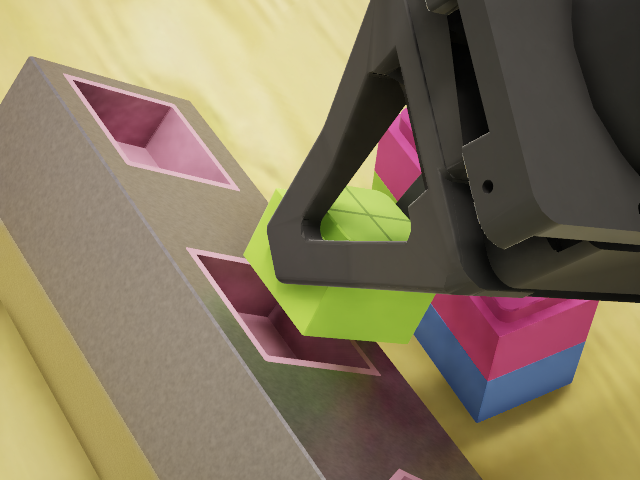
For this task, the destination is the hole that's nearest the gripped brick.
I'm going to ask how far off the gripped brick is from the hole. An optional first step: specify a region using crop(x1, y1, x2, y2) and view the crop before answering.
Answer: crop(80, 90, 470, 480)
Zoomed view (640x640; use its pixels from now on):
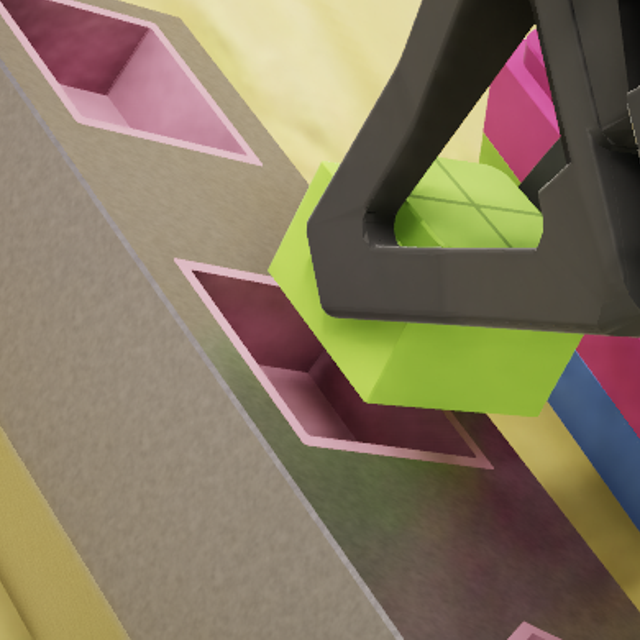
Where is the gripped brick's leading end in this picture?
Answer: (402, 343)
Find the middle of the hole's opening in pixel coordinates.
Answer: (334, 364)
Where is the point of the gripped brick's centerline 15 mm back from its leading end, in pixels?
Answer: (446, 258)
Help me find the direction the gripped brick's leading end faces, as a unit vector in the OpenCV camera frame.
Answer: [-0.42, 0.81, 0.40]
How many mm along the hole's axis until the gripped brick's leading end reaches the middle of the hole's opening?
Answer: 6.0 mm
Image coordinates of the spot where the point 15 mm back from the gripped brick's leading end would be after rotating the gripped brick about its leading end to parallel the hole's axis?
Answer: (459, 264)
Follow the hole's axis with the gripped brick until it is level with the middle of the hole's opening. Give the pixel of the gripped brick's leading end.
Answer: (379, 374)
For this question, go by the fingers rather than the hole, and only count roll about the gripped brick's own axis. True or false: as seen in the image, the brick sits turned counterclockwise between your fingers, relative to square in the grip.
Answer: False
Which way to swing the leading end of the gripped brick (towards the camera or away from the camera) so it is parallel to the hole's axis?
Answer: towards
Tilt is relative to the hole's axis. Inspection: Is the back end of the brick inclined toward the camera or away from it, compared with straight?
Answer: The back end is inclined 3° toward the camera.
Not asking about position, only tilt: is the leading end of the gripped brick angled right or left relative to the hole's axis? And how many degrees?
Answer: 7° right
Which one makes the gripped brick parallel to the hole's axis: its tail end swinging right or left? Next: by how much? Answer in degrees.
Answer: 7° right
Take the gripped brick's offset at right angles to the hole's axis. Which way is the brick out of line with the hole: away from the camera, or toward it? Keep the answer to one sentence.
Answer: It is out of line away from the camera.
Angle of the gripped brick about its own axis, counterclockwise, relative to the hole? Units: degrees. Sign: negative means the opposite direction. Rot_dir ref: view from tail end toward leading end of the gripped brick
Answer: -5
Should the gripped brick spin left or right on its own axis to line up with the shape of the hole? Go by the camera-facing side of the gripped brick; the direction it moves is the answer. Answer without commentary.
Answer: right
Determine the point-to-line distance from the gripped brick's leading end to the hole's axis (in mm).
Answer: 9.1
